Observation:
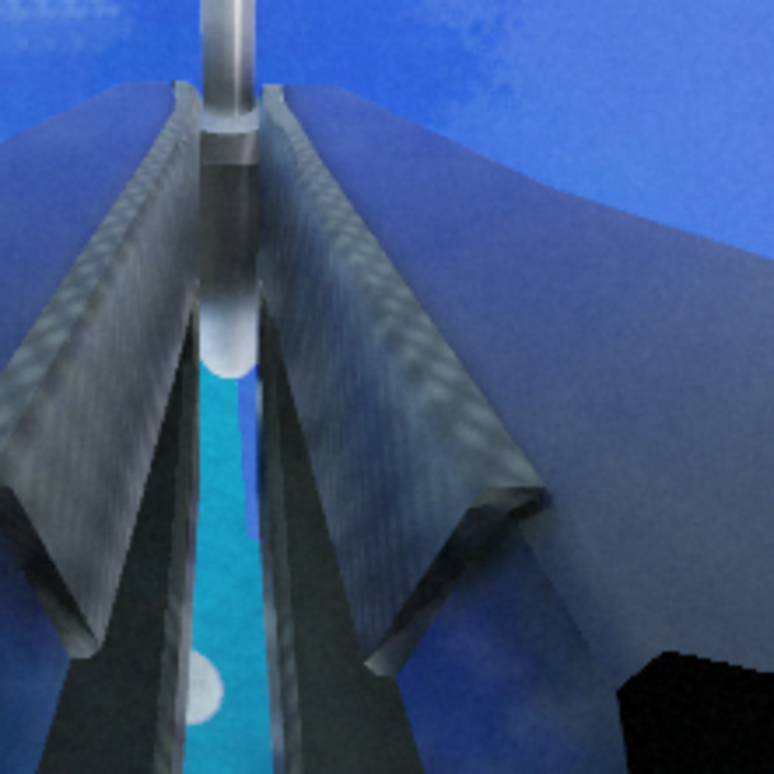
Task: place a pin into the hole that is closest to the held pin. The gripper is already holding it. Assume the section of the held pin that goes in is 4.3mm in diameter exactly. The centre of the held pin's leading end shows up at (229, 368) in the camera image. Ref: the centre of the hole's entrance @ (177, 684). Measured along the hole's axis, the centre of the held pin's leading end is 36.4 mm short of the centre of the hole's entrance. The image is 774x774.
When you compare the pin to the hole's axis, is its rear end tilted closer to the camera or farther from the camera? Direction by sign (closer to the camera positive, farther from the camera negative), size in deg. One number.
0
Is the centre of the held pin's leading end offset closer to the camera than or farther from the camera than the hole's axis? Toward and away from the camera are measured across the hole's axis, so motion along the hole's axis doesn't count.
closer
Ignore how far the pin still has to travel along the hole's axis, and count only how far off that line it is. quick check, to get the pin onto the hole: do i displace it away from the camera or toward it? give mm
away from the camera, 3.5 mm
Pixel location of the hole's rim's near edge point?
(170, 721)
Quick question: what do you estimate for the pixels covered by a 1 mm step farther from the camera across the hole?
9.9
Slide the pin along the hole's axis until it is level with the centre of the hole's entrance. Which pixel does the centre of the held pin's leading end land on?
(164, 718)
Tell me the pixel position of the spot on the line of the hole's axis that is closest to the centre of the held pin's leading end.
(242, 340)
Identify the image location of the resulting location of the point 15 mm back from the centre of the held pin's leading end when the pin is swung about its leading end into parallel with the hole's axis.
(264, 180)
